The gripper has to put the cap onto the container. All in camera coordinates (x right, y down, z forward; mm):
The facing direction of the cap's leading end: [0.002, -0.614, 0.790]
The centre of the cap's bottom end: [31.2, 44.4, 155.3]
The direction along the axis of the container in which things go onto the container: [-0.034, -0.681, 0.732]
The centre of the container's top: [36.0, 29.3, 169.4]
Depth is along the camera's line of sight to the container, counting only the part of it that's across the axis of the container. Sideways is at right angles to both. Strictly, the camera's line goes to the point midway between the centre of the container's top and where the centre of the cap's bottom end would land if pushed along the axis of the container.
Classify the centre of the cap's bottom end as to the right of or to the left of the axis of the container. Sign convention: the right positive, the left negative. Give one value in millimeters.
-5.6
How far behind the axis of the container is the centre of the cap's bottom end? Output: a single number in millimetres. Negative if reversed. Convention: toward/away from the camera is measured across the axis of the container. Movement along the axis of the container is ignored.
0.0
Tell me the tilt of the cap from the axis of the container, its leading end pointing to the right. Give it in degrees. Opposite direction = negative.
+1
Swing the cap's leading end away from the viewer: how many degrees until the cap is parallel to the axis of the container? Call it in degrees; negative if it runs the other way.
-5
